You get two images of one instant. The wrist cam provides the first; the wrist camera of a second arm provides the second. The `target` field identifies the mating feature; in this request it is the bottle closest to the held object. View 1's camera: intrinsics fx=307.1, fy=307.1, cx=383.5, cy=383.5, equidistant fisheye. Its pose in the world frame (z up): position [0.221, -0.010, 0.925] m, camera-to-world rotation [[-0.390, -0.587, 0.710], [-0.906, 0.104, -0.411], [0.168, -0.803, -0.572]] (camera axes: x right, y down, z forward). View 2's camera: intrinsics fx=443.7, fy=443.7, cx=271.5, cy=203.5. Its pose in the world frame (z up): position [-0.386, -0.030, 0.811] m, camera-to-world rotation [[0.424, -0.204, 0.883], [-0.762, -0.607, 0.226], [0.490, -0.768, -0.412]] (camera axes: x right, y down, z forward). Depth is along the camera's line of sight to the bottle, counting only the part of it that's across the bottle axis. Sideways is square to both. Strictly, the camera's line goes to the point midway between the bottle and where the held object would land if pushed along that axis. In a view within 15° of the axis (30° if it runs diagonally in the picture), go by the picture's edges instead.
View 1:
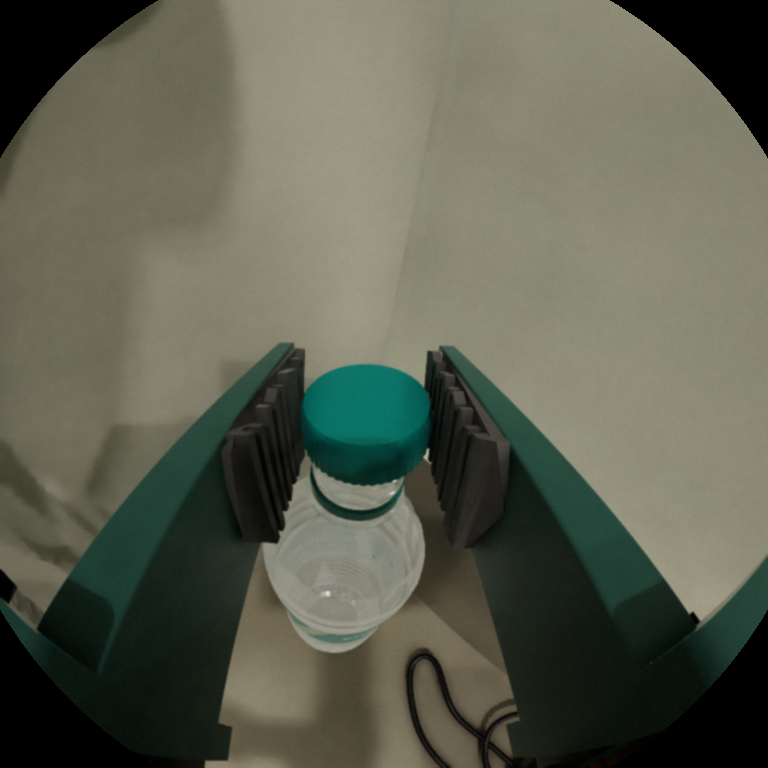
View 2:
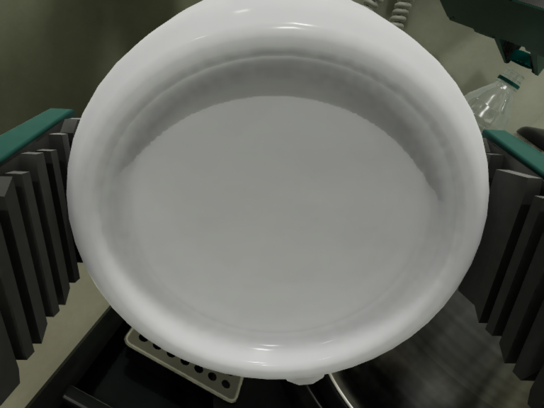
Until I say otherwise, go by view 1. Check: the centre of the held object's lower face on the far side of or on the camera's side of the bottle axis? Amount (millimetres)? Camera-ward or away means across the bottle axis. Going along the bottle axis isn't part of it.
Camera's side, 4.6 mm
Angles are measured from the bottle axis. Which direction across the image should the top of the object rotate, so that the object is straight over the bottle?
Right
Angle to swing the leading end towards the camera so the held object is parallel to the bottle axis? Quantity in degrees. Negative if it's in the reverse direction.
1
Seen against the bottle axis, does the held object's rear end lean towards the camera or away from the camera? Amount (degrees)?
Towards, 1 degree
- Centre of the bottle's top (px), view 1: (361, 450)
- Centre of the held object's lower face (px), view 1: (366, 434)
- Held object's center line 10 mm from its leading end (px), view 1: (366, 404)
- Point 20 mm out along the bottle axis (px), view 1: (371, 396)
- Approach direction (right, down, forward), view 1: [-0.17, 0.80, 0.57]
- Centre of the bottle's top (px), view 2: (516, 72)
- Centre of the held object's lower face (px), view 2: (521, 63)
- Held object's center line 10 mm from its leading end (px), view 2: (526, 56)
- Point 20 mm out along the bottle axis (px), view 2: (527, 58)
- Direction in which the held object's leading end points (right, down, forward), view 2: [-0.41, 0.84, 0.35]
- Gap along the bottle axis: 11.1 mm
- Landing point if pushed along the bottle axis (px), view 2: (515, 71)
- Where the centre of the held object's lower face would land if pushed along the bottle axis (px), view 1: (361, 462)
